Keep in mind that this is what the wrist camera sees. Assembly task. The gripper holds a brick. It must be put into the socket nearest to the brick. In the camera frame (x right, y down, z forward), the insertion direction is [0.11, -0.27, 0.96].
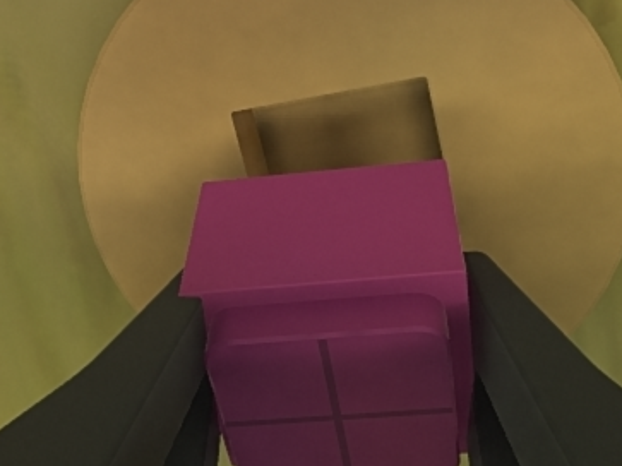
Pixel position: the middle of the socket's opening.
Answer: (347, 185)

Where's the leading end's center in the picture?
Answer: (337, 260)

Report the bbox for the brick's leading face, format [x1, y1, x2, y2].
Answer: [200, 159, 460, 347]

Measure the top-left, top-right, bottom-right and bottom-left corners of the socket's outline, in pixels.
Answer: (230, 112), (426, 75), (463, 257), (276, 285)

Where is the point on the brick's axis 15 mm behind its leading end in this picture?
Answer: (337, 350)

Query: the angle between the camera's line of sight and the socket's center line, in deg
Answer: 25

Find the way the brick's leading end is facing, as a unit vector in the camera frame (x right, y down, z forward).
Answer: [0.03, -0.51, 0.86]

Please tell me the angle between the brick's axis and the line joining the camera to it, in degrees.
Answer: 45

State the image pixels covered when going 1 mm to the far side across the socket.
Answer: 5.5

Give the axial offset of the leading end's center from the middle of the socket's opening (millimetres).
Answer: 25

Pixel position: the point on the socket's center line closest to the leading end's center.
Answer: (337, 263)

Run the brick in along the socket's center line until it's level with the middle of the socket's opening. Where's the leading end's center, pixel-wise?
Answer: (348, 183)

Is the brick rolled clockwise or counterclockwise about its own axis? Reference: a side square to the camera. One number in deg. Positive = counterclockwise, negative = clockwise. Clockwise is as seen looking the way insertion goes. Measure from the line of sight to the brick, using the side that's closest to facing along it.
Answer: +7

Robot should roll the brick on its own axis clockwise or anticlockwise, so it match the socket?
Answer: anticlockwise

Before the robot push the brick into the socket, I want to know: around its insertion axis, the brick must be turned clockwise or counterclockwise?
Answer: Counterclockwise

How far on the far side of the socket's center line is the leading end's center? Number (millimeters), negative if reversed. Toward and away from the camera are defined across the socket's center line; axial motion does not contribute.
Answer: 0

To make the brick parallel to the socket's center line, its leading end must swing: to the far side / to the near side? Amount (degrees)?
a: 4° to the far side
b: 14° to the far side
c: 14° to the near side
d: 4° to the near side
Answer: b

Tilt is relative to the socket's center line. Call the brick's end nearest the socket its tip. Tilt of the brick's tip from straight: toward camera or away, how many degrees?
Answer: Toward, 14°

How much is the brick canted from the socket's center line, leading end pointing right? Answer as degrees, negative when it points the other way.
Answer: -6

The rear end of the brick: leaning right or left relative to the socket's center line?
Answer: Right

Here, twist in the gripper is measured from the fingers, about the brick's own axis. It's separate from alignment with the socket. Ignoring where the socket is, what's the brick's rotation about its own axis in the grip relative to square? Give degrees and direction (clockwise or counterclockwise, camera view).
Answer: 7° counterclockwise

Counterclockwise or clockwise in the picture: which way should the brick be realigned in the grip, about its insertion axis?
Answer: clockwise
